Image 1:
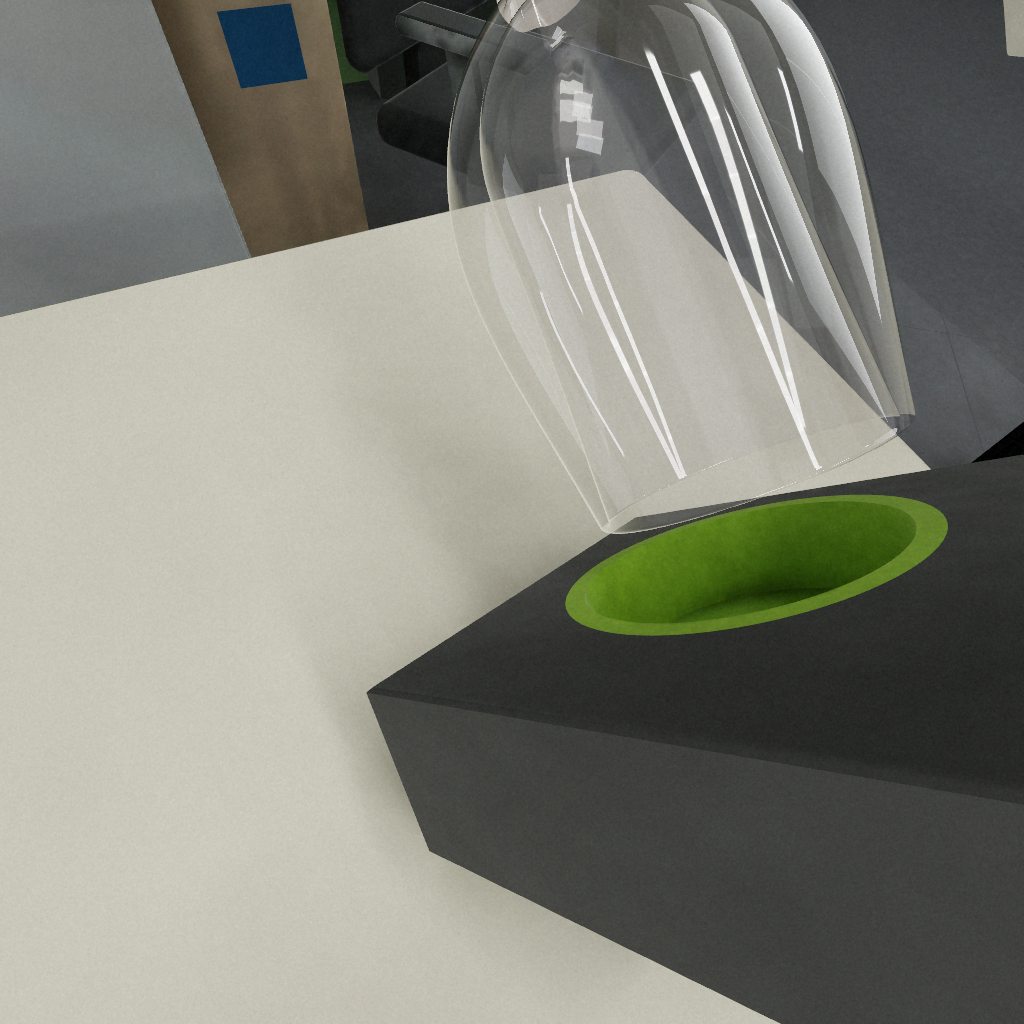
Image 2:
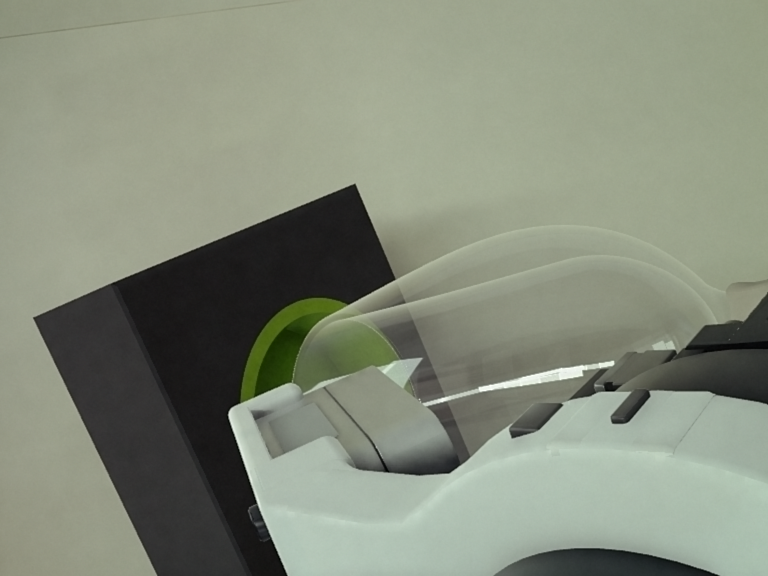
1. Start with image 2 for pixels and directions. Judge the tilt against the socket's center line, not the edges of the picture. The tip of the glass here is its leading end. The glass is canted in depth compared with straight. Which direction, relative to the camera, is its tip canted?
Toward the camera
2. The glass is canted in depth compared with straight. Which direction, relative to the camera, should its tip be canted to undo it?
Away from the camera
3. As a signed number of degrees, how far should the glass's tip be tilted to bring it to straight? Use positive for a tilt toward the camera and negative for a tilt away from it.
-5°
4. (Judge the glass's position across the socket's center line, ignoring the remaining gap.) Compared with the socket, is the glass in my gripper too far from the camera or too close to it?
It's too close to the camera.
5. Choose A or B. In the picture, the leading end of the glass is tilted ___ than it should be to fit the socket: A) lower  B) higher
A
